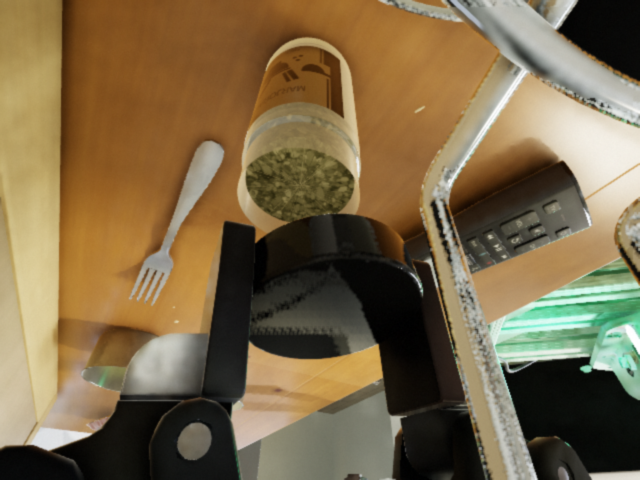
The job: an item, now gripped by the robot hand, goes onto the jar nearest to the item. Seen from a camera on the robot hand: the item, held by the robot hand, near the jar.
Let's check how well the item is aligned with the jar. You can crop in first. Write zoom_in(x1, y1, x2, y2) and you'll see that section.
zoom_in(170, 20, 510, 360)
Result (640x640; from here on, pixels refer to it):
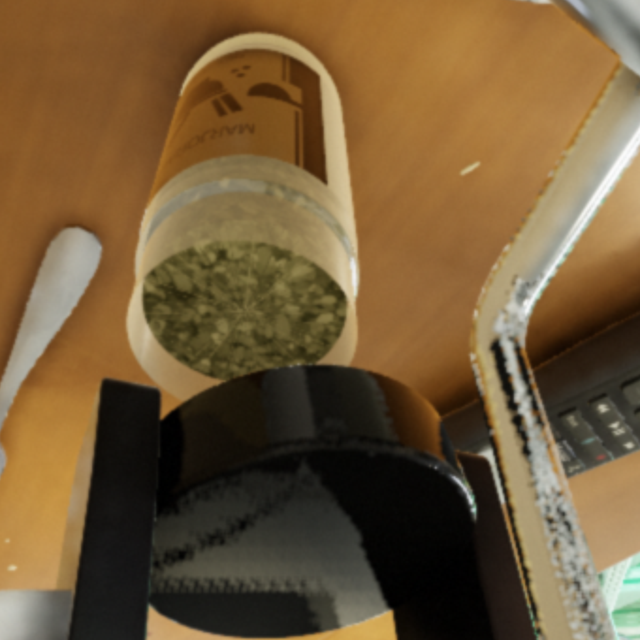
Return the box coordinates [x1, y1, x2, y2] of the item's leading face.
[127, 362, 447, 567]
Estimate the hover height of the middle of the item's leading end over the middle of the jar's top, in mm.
37.3
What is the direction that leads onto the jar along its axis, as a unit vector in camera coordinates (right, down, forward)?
[0.01, -0.74, 0.67]
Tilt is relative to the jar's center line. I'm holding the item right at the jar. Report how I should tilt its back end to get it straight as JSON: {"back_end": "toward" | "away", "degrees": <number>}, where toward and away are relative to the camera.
{"back_end": "away", "degrees": 2}
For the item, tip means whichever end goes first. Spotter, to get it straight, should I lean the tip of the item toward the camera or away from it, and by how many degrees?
Toward the camera, 2°
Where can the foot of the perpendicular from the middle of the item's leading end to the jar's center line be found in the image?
(231, 479)
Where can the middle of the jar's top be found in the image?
(245, 311)
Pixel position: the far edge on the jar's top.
(244, 383)
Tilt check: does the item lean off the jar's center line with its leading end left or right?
Left
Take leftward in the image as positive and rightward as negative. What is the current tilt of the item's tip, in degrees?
8°
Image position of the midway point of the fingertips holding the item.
(287, 444)
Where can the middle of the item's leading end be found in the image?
(291, 483)
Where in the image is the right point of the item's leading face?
(443, 471)
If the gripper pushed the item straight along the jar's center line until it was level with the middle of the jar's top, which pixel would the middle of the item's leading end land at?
(292, 315)
